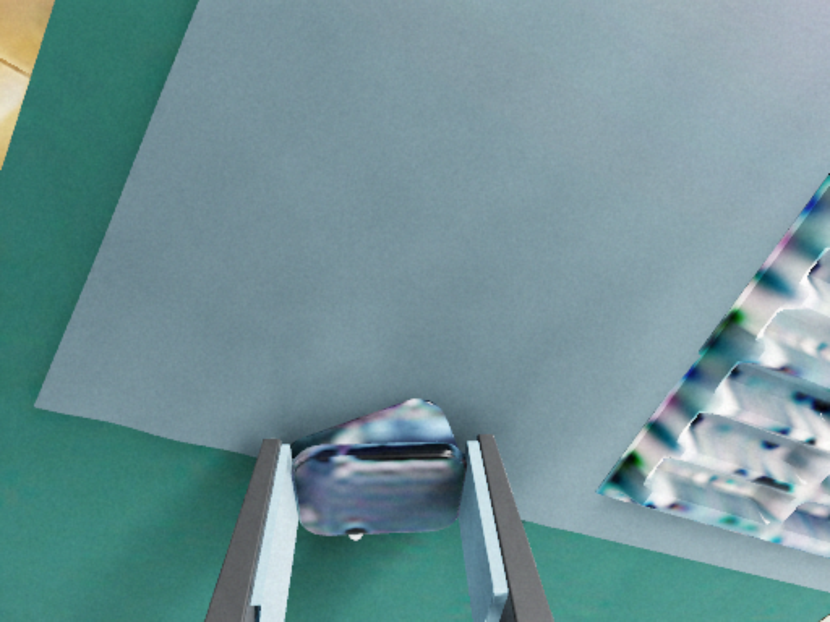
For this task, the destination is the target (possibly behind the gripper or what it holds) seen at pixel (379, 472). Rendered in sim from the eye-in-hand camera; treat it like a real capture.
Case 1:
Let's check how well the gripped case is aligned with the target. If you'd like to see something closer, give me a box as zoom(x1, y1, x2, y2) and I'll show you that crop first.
zoom(190, 230, 540, 580)
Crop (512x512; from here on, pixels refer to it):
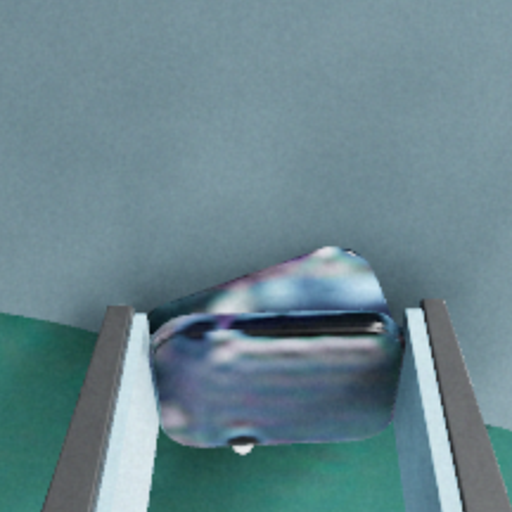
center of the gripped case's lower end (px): (278,371)
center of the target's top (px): (277,355)
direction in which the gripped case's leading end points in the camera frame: [-0.07, -0.59, 0.81]
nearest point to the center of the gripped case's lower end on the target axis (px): (278,370)
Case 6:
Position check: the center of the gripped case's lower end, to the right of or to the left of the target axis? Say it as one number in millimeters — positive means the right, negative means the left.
0.0
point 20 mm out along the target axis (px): (280,440)
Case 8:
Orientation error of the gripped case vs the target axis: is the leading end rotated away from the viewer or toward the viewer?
toward
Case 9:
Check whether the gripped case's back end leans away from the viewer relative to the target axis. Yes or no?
yes
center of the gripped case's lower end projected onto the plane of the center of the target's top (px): (278,356)
